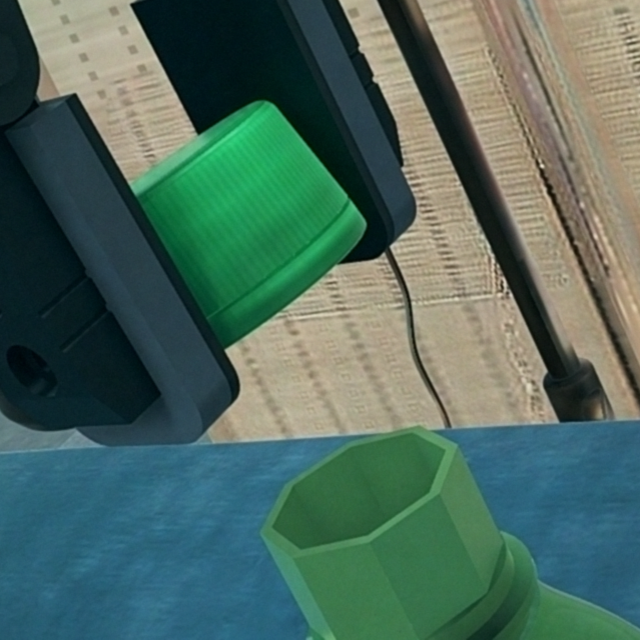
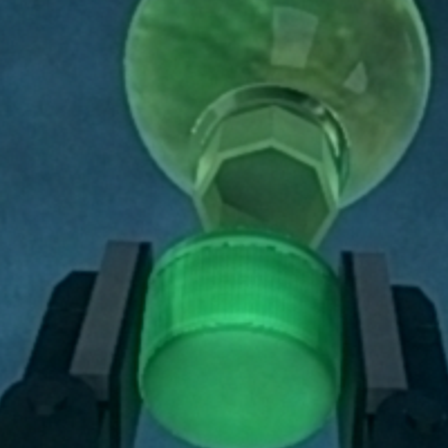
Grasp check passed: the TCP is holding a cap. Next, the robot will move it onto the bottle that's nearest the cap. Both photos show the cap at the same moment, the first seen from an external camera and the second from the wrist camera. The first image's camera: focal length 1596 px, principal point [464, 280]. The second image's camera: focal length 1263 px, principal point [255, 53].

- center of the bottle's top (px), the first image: [358, 488]
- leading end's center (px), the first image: [257, 301]
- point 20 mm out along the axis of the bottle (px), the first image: [287, 347]
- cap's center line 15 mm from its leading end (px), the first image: [178, 194]
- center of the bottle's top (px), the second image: [265, 204]
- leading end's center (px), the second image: [244, 299]
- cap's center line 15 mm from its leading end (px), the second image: [239, 374]
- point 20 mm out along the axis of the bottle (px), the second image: [260, 263]
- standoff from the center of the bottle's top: 2.50 cm
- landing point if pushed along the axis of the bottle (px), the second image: [252, 222]
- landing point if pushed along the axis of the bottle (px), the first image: [346, 477]
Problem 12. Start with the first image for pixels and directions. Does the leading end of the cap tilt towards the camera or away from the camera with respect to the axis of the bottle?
towards
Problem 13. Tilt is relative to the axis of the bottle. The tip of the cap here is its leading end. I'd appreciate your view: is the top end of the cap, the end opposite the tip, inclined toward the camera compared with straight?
No
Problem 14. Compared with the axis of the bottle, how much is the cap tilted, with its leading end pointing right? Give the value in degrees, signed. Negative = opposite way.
10
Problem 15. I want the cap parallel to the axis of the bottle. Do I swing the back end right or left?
right
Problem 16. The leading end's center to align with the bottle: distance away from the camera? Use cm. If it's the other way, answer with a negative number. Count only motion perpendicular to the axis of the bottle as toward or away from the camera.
-0.41
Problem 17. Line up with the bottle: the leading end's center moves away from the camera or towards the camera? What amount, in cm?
towards, 0.41 cm
